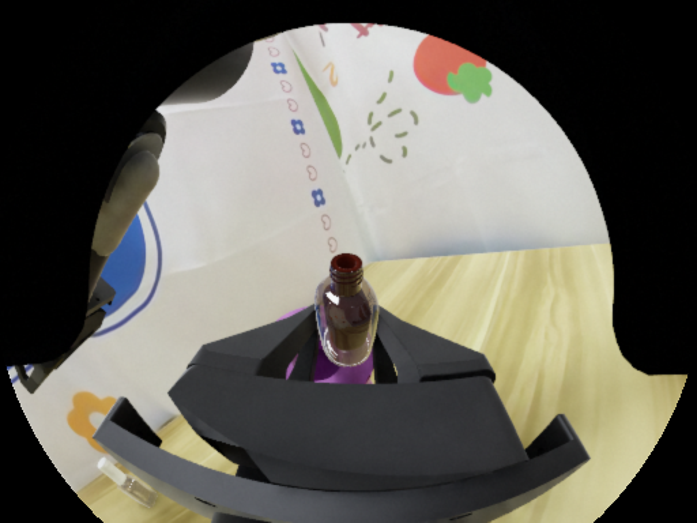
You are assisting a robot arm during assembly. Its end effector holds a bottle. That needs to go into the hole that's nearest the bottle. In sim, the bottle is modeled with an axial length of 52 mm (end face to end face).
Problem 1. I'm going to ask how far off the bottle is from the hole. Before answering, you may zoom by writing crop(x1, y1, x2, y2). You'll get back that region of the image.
crop(240, 240, 410, 410)
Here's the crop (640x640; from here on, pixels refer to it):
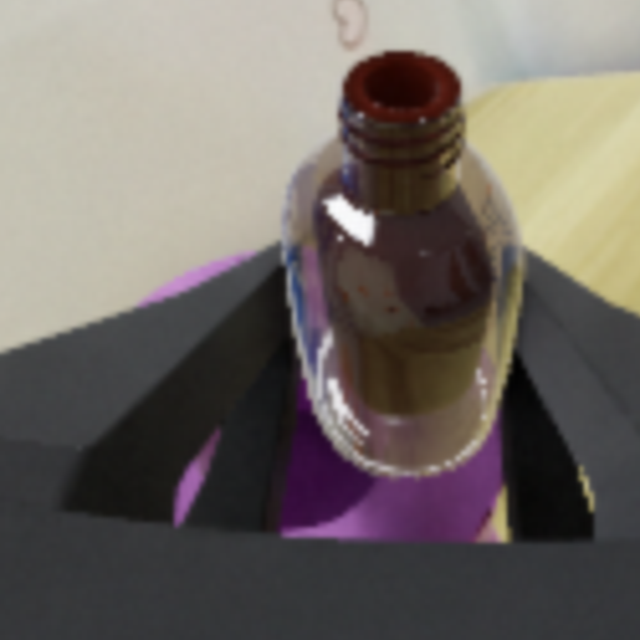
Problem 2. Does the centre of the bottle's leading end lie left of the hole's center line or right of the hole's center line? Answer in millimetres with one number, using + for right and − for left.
+17.2
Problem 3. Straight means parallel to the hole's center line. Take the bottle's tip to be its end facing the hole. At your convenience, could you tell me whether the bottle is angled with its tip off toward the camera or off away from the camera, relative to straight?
Toward
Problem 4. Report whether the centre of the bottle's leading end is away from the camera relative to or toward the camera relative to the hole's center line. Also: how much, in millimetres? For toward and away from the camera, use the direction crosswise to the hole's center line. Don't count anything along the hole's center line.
Toward, 2.7 mm
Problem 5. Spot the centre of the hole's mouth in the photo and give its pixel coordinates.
[284, 421]
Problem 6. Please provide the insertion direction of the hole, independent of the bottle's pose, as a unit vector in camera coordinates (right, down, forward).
[-0.01, 0.74, 0.67]
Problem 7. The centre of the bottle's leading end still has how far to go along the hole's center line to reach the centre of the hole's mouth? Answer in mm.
13.5 mm
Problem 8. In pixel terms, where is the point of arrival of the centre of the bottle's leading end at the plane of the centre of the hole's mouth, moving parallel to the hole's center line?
[399, 426]
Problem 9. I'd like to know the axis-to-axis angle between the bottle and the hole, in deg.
5°
